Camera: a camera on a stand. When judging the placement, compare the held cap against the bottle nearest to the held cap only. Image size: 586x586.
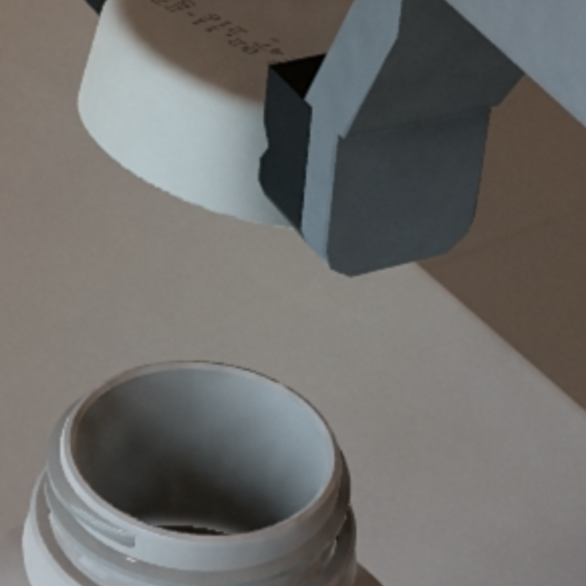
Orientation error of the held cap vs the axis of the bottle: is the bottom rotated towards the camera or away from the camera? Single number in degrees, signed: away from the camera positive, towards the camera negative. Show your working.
If it were straight, the held cap would be seen about 55° from end-on
It's seen about 65° from end-on
Its rear end leans 65 - 55 = 10° away from the camera, so its bottom points towards the camera
=> -10
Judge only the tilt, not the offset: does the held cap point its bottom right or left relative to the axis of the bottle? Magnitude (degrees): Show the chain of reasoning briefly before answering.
Bottom at (248, 143)
10 mm back along its center line: (271, 62)
If it were straight, that would be at (257, 67)
The difference has a component of 13.4 px right
At about 9.26 px/mm, that's 13.4 / 9.26 = 1.4 mm
Its rear end leans asin(1.4 / 10) = 8° that way, so its bottom points left
=> left, 8°
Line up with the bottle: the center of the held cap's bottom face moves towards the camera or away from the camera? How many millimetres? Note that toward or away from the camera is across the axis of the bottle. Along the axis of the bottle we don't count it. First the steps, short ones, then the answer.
Bottom at (248, 143), bottle at (202, 446)
Gap along the axis ≈ 41.0 mm
Pushed straight on, it lands at (213, 427)
Its miss has a component of 20.7 px away from the camera
Scale that way ≈ 5.48 px/mm
Offset = 20.7 / 5.48 = 3.8 mm
=> towards, 3.8 mm
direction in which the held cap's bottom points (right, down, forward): [-0.26, 0.83, 0.49]
